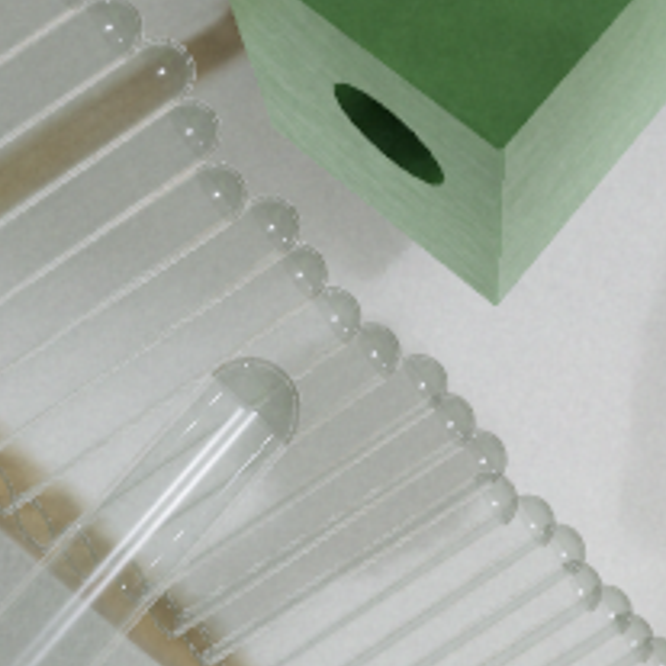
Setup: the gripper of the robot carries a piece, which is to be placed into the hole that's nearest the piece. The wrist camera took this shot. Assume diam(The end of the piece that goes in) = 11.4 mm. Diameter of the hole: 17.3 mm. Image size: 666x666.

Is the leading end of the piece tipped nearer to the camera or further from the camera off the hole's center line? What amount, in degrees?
0°

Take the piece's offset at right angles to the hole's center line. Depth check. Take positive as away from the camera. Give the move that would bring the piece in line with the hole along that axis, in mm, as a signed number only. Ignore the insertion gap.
+6.2

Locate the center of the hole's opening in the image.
(388, 134)

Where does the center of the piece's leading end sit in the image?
(285, 369)

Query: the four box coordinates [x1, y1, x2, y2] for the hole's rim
[333, 83, 444, 185]

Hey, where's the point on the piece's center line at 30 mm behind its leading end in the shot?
(82, 598)

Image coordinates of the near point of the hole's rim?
(399, 118)

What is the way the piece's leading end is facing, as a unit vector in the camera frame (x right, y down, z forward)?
[0.66, -0.69, 0.31]

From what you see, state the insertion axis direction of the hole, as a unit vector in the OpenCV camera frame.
[0.65, -0.69, 0.30]

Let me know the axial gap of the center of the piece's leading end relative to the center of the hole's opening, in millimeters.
28.5 mm

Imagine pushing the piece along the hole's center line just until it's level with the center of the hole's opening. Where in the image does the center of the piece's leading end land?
(454, 176)

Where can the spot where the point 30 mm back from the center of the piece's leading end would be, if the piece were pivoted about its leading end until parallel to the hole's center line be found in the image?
(83, 599)
